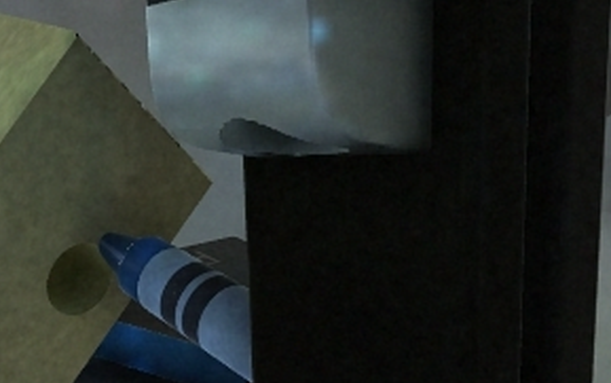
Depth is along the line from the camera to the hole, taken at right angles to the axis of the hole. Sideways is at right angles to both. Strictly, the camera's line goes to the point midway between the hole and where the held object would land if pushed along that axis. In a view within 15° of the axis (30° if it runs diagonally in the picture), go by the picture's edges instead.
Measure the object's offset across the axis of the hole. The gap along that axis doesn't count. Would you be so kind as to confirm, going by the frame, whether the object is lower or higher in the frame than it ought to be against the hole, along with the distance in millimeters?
Higher, 5.9 mm

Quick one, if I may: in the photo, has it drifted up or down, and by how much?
Up, 5.9 mm

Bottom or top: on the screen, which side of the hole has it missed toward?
top

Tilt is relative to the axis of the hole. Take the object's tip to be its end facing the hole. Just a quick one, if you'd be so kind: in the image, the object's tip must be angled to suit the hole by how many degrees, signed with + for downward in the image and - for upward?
+2.6°

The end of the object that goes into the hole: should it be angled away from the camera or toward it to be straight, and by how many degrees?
Away from the camera, 2.1°

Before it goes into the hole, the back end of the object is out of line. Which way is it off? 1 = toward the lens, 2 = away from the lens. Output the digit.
2

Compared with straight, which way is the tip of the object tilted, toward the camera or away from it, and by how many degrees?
Toward the camera, 2.1°
